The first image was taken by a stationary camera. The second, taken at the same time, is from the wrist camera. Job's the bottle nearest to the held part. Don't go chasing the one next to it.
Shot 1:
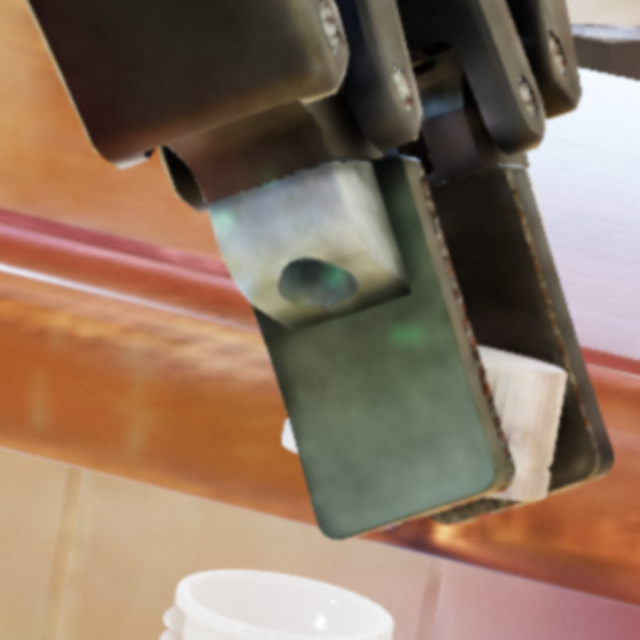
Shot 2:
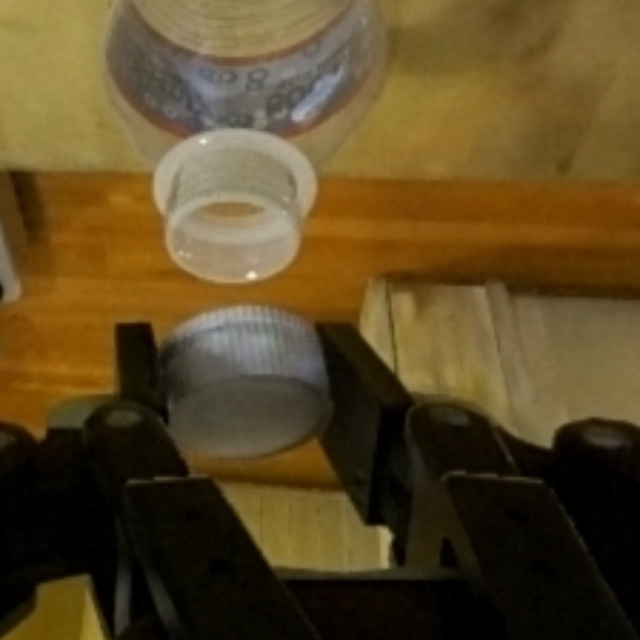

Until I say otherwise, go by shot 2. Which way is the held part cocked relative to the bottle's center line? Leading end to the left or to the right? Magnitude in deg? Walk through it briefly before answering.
Leading end at (236,354)
10 mm back along its center line: (244,399)
If it were straight, that would be at (234,400)
The difference has a component of 9.1 px to the right
At about 5.68 px/mm, that's 9.1 / 5.68 = 1.6 mm
Its rear end leans asin(1.6 / 10) = 9° that way, so its leading end points to the left
So: left, 9°

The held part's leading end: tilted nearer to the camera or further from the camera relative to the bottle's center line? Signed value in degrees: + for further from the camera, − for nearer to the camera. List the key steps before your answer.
Leading end at (236,354)
10 mm back along its center line: (244,399)
If it were straight, that would be at (234,400)
The difference has a component of 0.4 px nearer to the camera
At about 2.95 px/mm, that's 0.4 / 2.95 = 0.1 mm
Its rear end leans asin(0.1 / 10) = 1° that way, so its leading end points further from the camera
So: 1

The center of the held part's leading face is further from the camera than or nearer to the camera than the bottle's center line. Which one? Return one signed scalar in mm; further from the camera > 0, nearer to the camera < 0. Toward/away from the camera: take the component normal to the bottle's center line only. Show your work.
Shot 2: leading end at (236,354), bottle at (231,242)
Shot 1: leading end at (412,472), bottle at (286,604)
Let g be the gap along the axis, d the offset away from shot 2's camera, and s the offset to the right in shot 2
s ≈ 1.6 mm
In shot 2 it looks 20.9 mm out along the axis: 0.75 g + 0.67 d = 20.9
In shot 1 it looks 11.3 mm across the axis (right is positive): 0.98 d + 0.21 s = 11.3
Solving: g = 17.9 mm, d = 11.2 mm
So: 11.2
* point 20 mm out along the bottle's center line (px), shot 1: (316,435)
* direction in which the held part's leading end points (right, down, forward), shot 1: [-0.20, 0.98, 0.06]
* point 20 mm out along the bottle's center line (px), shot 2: (228,326)
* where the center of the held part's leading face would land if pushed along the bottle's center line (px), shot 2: (238,280)
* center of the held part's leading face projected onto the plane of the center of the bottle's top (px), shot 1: (384,624)

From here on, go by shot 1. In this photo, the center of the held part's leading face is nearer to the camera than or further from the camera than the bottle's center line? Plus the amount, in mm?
nearer, 0.7 mm

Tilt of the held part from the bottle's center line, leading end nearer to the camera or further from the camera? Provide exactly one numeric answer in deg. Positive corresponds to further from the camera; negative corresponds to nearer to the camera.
-9

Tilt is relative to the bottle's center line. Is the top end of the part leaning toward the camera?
No
